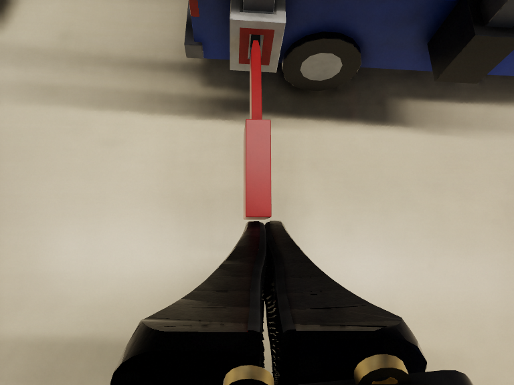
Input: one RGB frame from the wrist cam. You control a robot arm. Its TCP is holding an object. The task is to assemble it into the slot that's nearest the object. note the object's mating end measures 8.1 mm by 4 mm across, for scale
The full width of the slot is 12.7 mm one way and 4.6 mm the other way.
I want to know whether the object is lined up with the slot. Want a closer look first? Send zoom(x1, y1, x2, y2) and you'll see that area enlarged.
zoom(190, 0, 320, 130)
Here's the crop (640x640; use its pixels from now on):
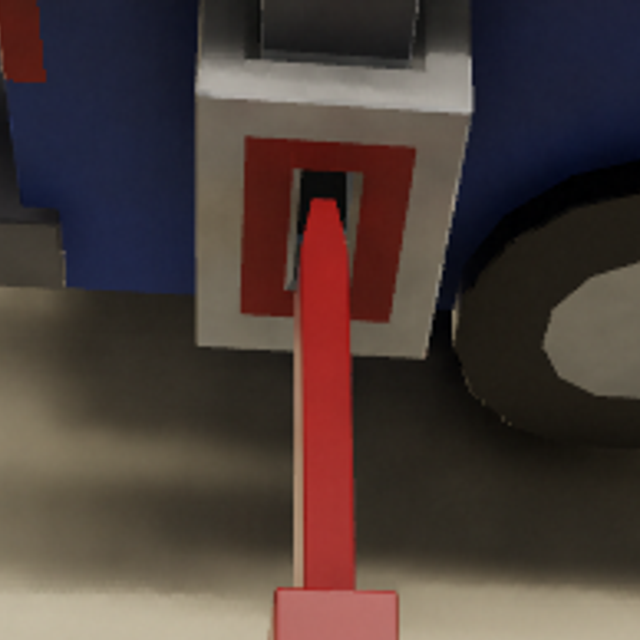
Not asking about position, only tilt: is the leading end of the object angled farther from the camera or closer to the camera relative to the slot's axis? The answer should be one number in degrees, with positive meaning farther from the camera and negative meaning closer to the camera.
-11.2
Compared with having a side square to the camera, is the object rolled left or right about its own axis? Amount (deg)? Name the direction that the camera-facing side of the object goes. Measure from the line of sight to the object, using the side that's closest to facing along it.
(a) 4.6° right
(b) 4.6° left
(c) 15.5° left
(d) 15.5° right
a
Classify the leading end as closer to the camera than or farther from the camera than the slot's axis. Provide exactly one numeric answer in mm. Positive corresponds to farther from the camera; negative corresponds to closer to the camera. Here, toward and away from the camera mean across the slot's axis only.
-5
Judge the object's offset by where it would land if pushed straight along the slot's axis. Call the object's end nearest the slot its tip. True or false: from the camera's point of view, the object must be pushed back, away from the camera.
True
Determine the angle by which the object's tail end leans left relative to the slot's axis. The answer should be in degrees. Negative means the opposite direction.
-1.1
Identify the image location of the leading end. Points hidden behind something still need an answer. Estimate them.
(321, 217)
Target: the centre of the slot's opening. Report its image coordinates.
(322, 234)
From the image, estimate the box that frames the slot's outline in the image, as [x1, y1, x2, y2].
[289, 174, 358, 289]
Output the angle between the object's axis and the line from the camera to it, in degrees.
58.9
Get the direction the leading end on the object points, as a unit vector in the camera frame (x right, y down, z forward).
[0.00, -0.99, 0.13]
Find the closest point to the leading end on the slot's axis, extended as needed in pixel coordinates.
(321, 263)
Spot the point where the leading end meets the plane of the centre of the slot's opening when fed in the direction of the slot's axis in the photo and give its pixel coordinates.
(321, 187)
